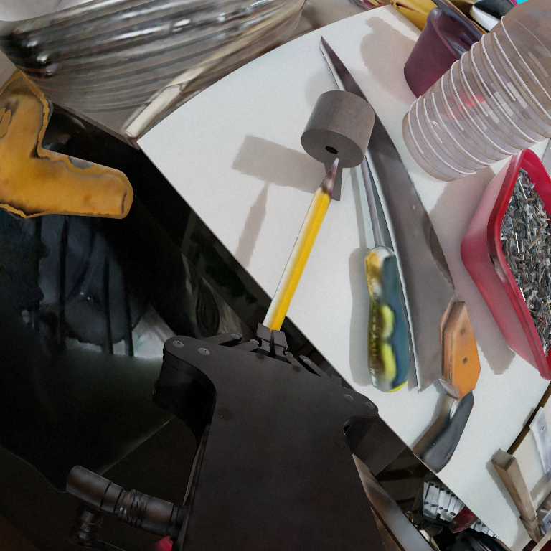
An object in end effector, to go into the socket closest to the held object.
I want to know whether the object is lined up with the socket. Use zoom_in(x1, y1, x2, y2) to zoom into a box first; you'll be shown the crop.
zoom_in(280, 130, 380, 230)
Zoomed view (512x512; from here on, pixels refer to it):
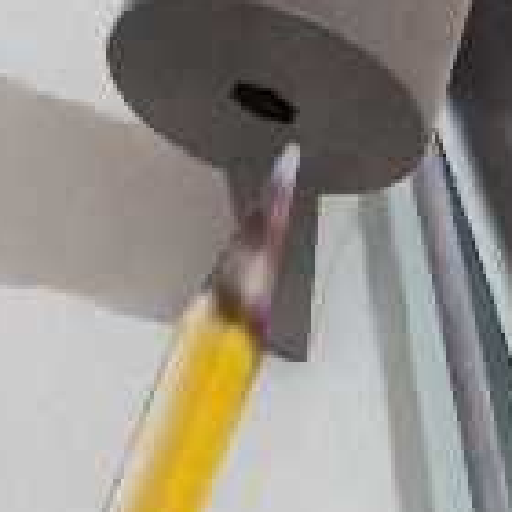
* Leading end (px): (294, 145)
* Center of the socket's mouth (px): (264, 103)
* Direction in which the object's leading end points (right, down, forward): [0.37, -0.93, -0.03]
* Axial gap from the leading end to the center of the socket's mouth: 1 mm
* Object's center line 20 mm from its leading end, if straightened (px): (246, 284)
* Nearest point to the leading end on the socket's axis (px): (262, 108)
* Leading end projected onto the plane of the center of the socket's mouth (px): (296, 140)
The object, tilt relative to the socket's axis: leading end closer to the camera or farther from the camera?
Closer
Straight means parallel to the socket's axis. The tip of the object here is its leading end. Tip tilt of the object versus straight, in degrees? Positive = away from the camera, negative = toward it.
-6°
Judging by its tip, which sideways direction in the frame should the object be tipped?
Left
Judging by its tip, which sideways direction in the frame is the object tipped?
Right
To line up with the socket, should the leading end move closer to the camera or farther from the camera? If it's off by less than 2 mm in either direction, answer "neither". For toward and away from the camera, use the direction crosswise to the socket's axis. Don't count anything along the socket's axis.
Closer
